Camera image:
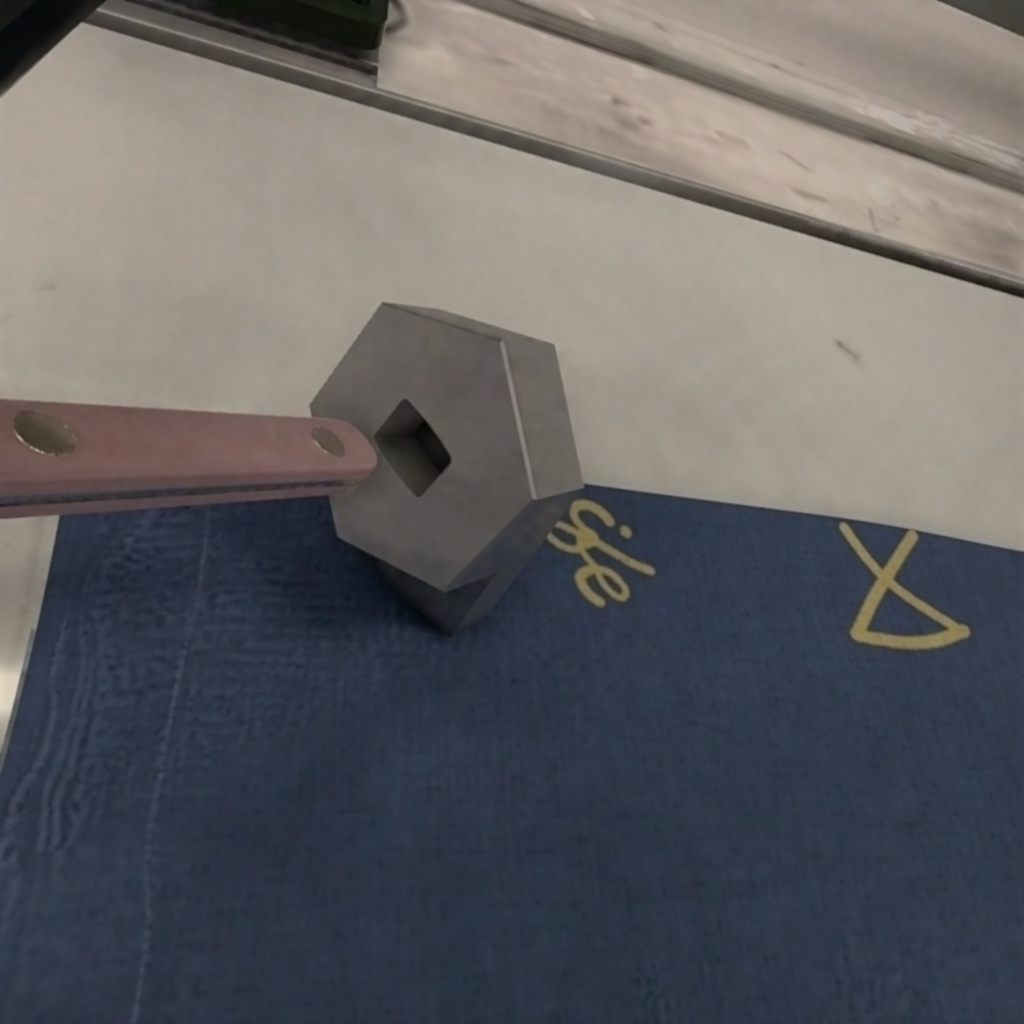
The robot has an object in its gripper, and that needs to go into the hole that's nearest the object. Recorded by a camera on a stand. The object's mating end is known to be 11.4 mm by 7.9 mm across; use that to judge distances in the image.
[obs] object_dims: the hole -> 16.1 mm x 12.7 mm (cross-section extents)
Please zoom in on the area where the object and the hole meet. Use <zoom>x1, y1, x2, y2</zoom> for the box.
<zoom>140, 240, 520, 620</zoom>
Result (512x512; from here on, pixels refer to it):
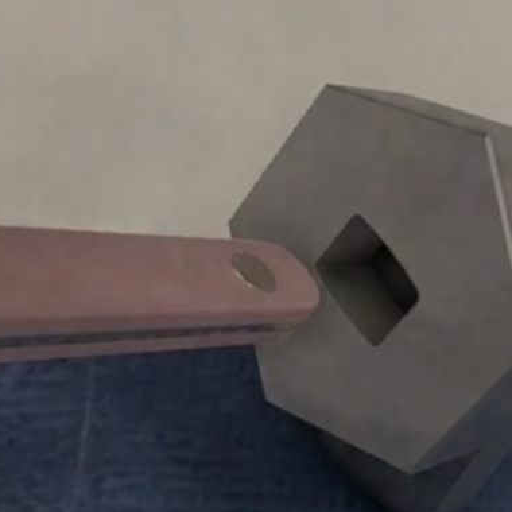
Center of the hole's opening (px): (365, 280)
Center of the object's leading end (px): (294, 291)
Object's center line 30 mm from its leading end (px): (118, 292)
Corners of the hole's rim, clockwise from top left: (358, 208), (424, 294), (373, 352), (311, 268)
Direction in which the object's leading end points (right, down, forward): [0.45, -0.07, 0.89]
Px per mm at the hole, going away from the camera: 5.5
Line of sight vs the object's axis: 37.7°
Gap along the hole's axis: 14 mm
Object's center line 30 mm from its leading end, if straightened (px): (102, 313)
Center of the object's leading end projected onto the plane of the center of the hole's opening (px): (362, 283)
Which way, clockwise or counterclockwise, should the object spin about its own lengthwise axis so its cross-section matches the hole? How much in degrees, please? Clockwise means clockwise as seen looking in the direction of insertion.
Counterclockwise, 1.5°
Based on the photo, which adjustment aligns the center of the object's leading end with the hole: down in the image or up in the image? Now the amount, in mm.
0 mm
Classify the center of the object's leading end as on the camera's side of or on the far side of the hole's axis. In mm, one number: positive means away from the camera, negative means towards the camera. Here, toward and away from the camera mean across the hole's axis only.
1
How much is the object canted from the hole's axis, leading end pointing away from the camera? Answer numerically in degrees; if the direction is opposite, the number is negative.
5.3
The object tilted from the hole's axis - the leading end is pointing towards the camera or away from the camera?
Away
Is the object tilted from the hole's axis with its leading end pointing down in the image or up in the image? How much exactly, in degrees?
Down, 3.8°
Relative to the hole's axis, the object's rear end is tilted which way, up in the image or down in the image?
Up
